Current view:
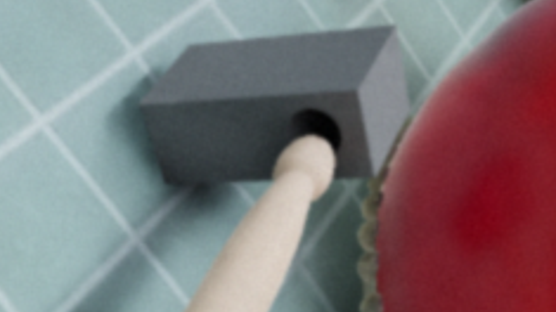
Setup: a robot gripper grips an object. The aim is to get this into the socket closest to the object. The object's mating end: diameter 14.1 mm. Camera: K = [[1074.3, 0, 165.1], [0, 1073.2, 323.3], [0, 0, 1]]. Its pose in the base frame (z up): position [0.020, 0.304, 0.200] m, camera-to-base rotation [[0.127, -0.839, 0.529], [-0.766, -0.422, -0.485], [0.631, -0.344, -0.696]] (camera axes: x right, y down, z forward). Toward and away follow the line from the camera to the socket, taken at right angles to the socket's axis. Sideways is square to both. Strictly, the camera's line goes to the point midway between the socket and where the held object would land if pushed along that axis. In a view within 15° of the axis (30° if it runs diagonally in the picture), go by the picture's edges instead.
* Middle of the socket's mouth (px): (313, 134)
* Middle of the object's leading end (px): (316, 147)
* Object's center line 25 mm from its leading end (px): (287, 201)
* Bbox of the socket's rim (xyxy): [285, 109, 341, 159]
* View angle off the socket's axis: 35.3°
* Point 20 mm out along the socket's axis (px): (287, 176)
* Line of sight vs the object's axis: 35.3°
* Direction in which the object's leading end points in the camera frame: [0.38, -0.63, 0.68]
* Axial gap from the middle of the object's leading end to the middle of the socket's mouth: 0.7 mm
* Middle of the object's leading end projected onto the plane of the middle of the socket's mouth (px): (317, 145)
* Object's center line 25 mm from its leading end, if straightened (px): (285, 200)
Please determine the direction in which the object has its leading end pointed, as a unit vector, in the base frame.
[0.93, -0.36, -0.02]
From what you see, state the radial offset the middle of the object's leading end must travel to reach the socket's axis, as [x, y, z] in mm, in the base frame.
[1.1, 2.9, 1.1]
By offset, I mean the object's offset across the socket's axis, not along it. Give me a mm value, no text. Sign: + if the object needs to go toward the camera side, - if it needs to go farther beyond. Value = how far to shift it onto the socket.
2.3
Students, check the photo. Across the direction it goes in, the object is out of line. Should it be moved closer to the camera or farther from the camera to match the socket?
Closer
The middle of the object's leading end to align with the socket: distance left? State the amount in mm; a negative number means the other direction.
2.4
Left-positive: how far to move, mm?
2.4 mm
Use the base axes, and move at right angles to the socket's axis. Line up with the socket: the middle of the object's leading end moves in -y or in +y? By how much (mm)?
2.9 mm +y
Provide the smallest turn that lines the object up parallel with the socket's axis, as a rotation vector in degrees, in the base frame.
[0, -1, -1]
